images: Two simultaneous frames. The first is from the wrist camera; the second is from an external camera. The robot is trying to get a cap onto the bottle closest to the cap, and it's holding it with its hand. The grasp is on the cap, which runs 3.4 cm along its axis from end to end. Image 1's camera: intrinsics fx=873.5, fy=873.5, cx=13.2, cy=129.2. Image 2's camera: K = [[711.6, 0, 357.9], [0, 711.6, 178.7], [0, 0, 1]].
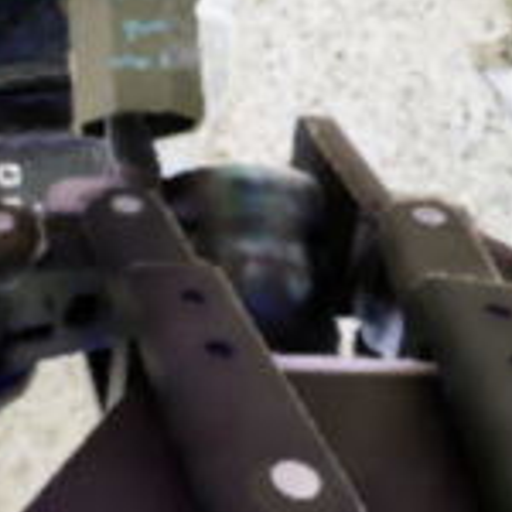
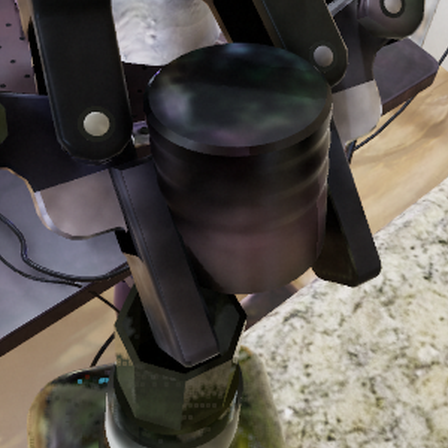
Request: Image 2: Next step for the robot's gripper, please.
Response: Swing the cap's tail end 9 degrees to the right and 7 degrees nearer to the camera, pivoting on its leading end. Shift the cap 10.0 mm to the left and 12.6 mm nearer to the camera. Then slide it straight on.
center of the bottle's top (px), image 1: [137, 127]
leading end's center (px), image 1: [231, 197]
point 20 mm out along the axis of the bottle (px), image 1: [144, 233]
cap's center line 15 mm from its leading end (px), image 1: [237, 279]
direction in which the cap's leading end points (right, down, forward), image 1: [0.04, -0.90, 0.43]
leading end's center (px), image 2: [246, 232]
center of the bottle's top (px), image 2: [182, 320]
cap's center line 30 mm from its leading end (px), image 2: [239, 110]
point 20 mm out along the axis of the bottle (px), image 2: [186, 266]
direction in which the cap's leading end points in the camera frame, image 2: [-0.07, 0.73, 0.68]
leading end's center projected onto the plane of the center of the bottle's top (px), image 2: [238, 272]
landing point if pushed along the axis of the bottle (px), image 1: [224, 117]
